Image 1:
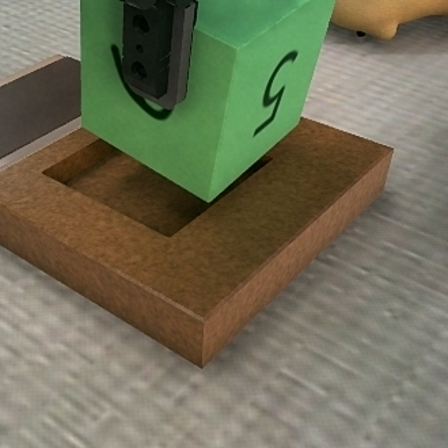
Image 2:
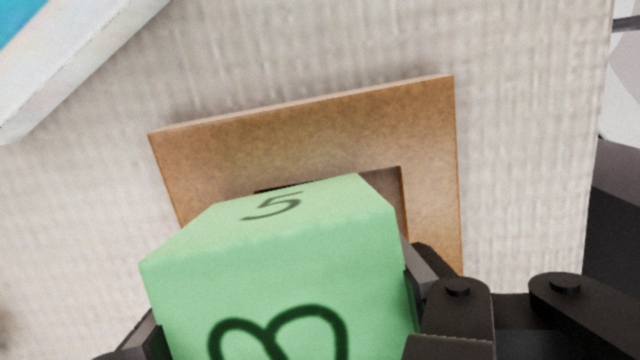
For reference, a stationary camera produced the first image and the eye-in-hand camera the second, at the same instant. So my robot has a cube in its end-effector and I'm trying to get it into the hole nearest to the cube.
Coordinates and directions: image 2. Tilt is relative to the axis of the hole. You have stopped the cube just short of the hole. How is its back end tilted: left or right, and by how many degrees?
Right, 2°

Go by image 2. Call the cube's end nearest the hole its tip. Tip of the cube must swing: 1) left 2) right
2

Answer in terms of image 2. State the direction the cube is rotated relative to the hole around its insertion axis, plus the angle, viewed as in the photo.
counterclockwise, 2°

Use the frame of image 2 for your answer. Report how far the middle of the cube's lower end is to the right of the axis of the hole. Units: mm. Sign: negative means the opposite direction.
-17.9

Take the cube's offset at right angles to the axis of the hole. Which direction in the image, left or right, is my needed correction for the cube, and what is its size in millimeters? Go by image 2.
Right, 17.9 mm

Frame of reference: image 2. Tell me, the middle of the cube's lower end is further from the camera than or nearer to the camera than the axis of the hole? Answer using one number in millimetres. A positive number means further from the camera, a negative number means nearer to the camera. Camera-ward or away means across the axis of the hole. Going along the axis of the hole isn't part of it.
-0.7

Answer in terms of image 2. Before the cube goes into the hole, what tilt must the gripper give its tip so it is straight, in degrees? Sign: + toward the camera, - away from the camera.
+10°
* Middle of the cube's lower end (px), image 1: (191, 126)
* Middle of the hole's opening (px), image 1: (158, 165)
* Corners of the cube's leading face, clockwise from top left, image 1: (80, 127), (177, 62), (298, 124), (208, 204)
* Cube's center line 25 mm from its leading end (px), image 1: (199, 74)
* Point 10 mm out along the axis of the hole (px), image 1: (157, 144)
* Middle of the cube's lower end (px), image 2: (301, 255)
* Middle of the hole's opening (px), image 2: (338, 243)
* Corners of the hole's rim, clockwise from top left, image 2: (252, 191), (400, 165), (414, 289), (285, 309)
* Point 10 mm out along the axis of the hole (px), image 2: (339, 253)
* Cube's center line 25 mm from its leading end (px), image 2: (299, 280)
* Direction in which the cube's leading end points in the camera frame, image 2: [-0.03, -0.16, 0.99]
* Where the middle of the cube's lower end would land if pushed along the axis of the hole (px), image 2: (302, 242)
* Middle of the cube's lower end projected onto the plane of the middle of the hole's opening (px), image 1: (191, 151)
